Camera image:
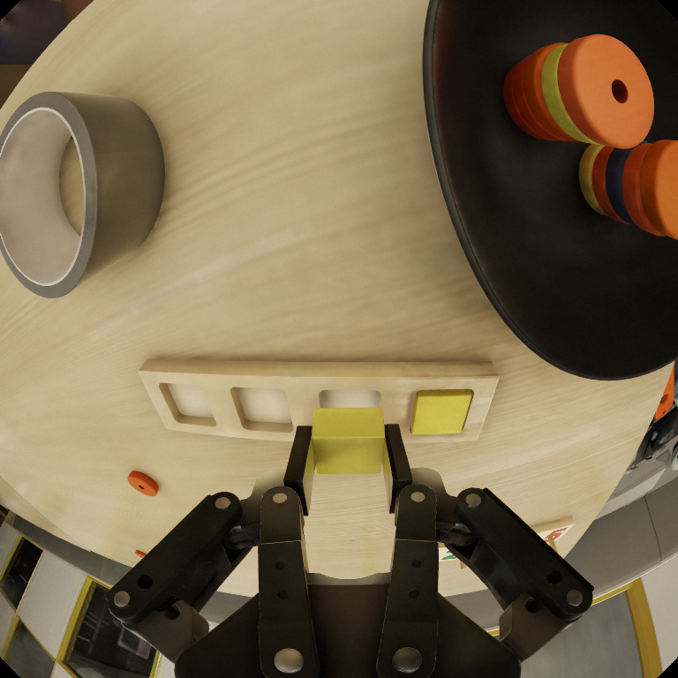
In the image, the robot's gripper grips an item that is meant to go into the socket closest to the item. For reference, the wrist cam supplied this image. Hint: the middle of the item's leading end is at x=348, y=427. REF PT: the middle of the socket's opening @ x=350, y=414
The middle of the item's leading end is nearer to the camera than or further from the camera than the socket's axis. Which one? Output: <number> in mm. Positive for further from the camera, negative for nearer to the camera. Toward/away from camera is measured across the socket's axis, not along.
-14.5
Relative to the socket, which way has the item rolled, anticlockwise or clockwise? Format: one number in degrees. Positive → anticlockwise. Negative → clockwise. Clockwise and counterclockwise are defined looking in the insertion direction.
-1
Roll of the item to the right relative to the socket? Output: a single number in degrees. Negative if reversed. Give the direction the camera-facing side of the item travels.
1
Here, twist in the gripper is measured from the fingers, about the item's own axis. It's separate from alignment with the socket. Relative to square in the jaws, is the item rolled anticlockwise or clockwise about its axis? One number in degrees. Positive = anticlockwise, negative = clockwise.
-1
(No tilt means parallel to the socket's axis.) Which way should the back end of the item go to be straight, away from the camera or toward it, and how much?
Toward the camera, 3 degrees.
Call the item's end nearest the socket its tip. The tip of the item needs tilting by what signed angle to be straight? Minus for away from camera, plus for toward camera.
-3°
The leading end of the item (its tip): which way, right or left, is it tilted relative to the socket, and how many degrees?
Left, 3°
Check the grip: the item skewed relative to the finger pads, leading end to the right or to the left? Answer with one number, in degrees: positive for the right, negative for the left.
0
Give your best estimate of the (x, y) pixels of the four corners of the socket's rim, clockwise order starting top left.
x=317, y=389, x=381, y=390, x=379, y=435, x=323, y=434
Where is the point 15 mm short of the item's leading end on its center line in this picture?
x=348, y=453
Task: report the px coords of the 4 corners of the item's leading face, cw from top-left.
x=313, y=406, x=382, y=406, x=378, y=445, x=318, y=445
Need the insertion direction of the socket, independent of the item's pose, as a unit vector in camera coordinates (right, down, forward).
[0.07, -0.54, 0.84]
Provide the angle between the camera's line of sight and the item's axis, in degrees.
52°
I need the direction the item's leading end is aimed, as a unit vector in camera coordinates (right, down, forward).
[0.01, -0.59, 0.81]
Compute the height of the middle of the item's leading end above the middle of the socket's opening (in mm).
23.2 mm
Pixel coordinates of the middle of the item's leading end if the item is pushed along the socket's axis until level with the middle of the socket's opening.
x=350, y=395
